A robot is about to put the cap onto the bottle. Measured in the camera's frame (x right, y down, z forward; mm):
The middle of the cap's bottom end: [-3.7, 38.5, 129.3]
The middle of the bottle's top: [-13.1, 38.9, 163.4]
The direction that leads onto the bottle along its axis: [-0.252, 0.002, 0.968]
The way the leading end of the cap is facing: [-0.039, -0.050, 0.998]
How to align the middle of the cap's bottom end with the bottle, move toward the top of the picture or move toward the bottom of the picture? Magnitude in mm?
0.3 mm down
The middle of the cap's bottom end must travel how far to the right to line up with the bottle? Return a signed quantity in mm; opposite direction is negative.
-0.5
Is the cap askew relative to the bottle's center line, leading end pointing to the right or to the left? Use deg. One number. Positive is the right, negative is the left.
12
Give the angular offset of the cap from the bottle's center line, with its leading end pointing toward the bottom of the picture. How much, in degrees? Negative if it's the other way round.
-3
